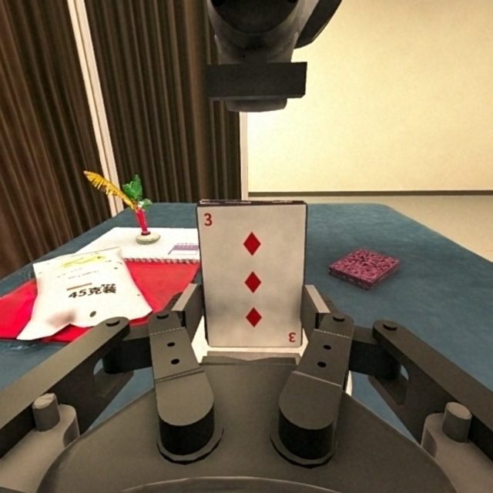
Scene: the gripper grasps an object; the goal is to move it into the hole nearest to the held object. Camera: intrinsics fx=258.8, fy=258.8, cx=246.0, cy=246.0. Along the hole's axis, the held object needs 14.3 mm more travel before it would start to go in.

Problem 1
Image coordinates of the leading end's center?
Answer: (253, 344)
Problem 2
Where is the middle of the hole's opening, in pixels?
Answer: (254, 357)
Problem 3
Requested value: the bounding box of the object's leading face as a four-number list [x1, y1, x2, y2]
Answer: [207, 341, 300, 348]
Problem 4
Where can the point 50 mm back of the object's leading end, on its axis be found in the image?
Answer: (252, 272)
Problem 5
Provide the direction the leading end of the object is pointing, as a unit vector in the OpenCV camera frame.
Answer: [0.02, 0.96, 0.29]
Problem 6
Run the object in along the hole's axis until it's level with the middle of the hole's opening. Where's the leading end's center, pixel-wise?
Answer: (253, 361)
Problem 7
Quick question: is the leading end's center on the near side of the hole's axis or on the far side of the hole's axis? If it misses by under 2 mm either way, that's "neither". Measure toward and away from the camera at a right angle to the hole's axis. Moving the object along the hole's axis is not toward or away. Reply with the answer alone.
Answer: near side
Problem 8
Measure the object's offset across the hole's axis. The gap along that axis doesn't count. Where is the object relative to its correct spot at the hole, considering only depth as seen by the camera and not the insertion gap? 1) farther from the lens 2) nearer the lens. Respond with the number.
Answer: 2
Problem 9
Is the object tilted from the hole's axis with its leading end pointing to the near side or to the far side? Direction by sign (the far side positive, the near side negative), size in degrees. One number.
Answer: -6
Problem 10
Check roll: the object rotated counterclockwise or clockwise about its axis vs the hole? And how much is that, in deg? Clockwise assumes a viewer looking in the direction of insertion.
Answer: counterclockwise, 1°
